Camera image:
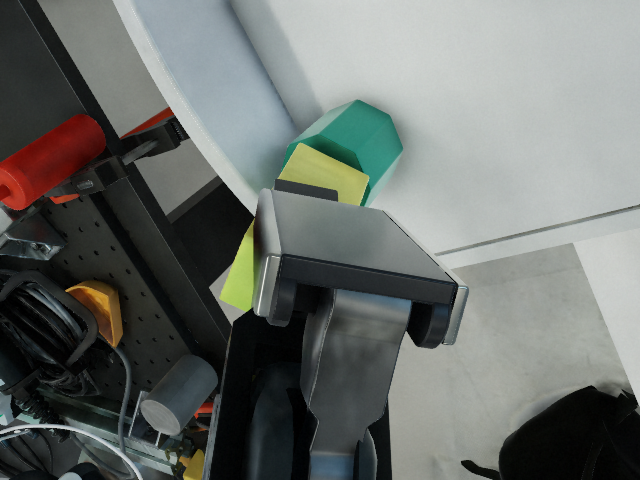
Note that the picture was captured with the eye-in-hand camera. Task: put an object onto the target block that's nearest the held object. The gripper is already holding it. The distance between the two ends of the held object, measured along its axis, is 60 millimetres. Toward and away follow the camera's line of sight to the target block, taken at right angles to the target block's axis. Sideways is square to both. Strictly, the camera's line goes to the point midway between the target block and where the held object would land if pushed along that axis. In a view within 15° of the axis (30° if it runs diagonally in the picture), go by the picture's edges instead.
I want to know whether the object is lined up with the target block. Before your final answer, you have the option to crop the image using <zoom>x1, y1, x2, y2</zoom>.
<zoom>280, 90, 440, 250</zoom>
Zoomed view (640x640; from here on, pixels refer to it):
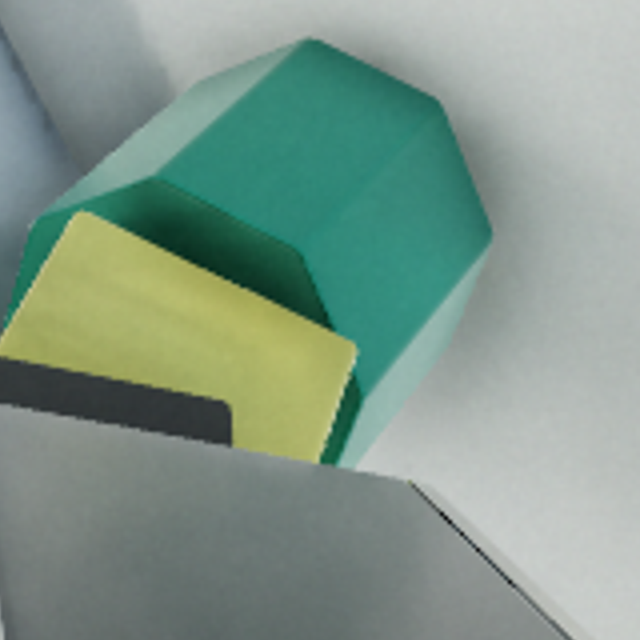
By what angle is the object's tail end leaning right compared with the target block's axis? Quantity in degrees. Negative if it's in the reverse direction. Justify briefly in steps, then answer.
Leading end at (162, 393)
10 mm back along its center line: (136, 448)
If it were straight, that would be at (116, 441)
The difference has a component of 19.1 px right
At about 10.83 px/mm, that's 19.1 / 10.83 = 1.8 mm
Its tail end leans asin(1.8 / 10) = 10° that way, so its leading end points left
So: 10
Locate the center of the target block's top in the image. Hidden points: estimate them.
(178, 373)
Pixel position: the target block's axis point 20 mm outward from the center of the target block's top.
(86, 469)
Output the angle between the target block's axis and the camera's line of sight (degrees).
37 degrees
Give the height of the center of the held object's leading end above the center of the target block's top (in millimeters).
4.4 mm
